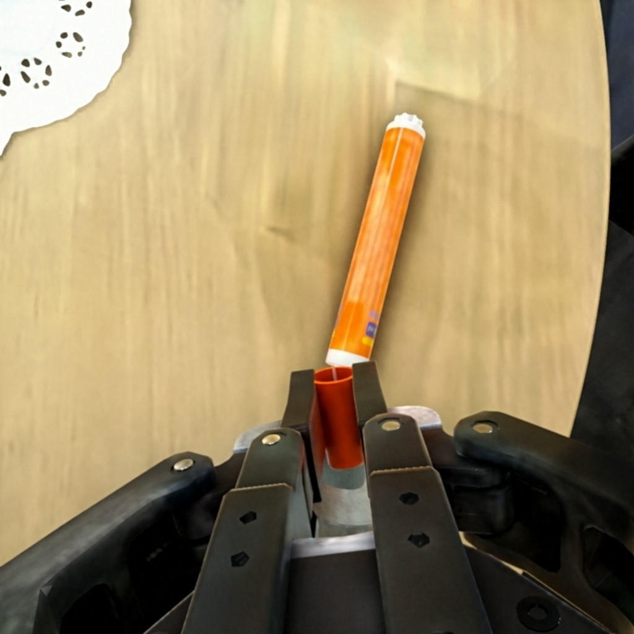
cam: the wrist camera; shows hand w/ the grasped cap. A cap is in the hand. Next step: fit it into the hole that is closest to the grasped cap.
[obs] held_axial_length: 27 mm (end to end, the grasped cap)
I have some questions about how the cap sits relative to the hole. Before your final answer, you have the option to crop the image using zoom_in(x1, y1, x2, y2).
zoom_in(240, 340, 460, 560)
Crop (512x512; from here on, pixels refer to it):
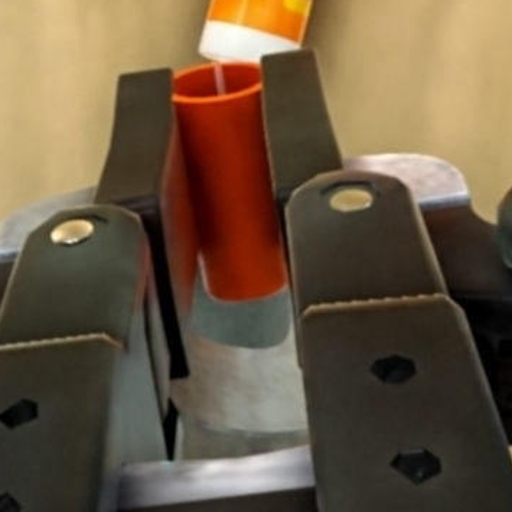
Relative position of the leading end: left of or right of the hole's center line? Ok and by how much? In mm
Right, 0.8 mm
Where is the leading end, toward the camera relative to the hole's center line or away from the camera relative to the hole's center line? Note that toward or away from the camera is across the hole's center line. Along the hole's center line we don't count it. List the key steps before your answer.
Leading end at (246, 282), hole at (233, 302)
Gap along the axis ≈ 5.3 mm
Pushed straight in, it lands at (236, 312)
Its miss has a component of 8.3 px toward the camera
Scale that way ≈ 5.31 px/mm
Offset = 8.3 / 5.31 = 1.6 mm
So: Toward
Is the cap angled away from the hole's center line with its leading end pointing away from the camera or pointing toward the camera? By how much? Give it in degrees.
Toward, 11°
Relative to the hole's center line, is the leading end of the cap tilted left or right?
Right
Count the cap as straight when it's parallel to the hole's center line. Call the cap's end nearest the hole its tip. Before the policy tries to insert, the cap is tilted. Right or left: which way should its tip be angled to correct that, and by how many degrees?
Left, 24 degrees
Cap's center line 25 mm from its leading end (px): (219, 98)
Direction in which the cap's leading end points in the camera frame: [0.15, 0.97, 0.20]
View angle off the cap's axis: 63°
